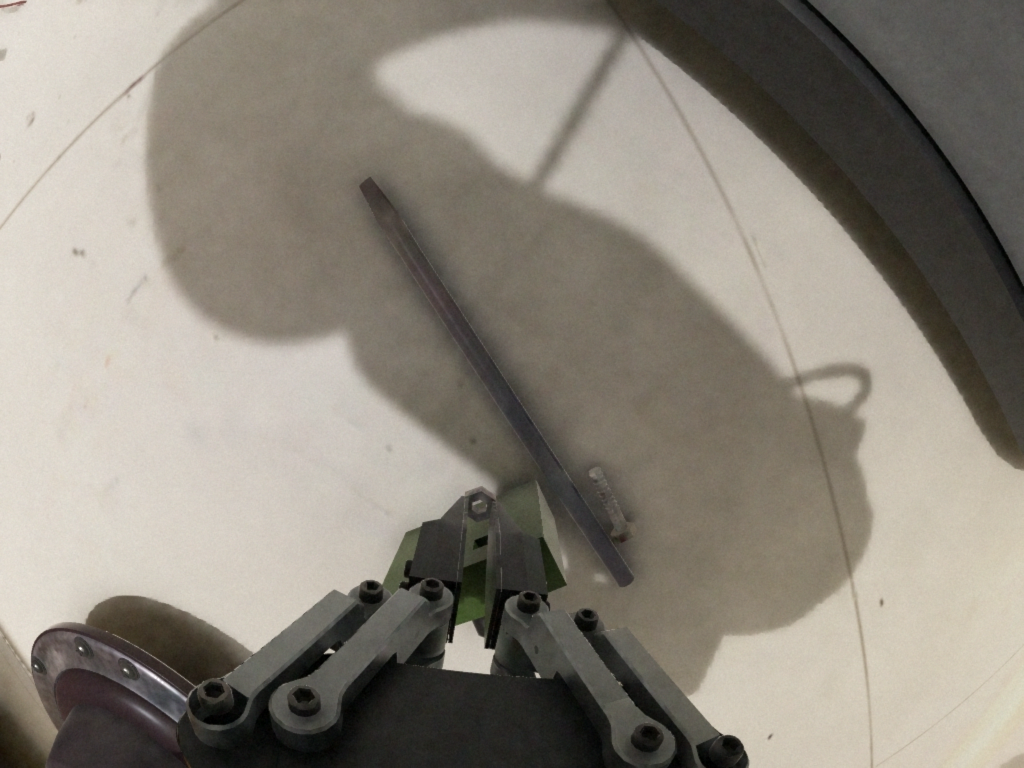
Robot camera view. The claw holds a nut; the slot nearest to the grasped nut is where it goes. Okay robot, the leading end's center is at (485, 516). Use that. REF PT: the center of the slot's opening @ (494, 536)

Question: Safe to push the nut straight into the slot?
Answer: Not yet. Swing the nut's tail end 7° away from the camera, pivoting on its leading end. Move the nut 2.5 mm toward the camera. Then slide it straight in.

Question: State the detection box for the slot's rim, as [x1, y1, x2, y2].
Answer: [472, 523, 516, 550]

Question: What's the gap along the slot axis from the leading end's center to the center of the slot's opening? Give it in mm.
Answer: 7.3 mm

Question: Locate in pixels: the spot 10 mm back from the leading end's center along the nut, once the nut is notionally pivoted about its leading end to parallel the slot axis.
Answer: (473, 492)

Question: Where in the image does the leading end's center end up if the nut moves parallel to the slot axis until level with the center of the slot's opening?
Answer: (494, 533)
